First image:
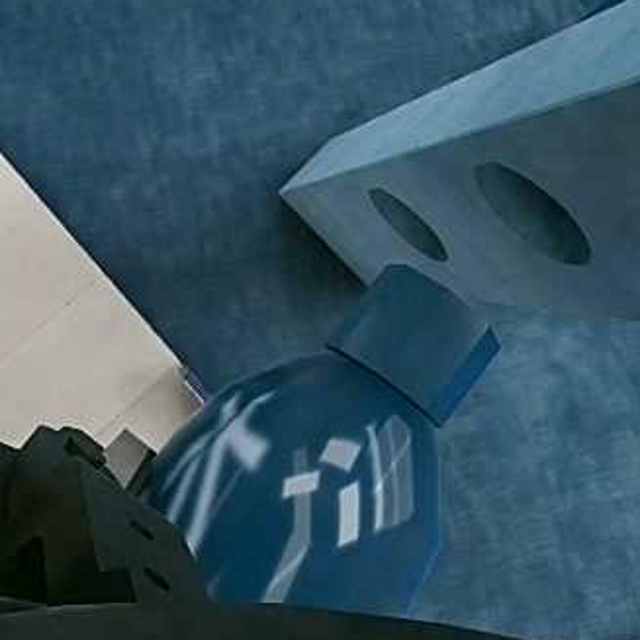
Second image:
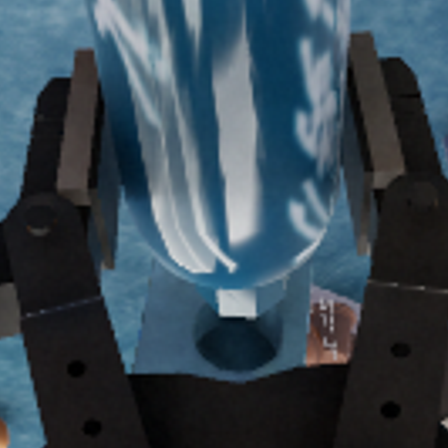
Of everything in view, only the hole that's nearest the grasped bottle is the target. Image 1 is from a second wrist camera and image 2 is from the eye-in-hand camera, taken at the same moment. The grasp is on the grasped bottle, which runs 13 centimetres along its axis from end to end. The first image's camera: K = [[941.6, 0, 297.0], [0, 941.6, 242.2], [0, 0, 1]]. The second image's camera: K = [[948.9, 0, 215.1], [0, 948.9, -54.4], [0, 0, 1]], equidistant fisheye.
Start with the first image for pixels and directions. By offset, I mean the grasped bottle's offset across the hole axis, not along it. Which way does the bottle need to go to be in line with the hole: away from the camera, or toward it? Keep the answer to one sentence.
It needs to go toward the camera.

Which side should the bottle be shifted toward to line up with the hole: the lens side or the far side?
the lens side

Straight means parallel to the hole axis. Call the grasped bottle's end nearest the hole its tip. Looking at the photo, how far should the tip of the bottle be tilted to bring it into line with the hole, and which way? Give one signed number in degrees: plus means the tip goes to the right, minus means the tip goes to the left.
6°

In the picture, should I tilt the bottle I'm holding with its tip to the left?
No

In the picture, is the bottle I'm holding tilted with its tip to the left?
Yes
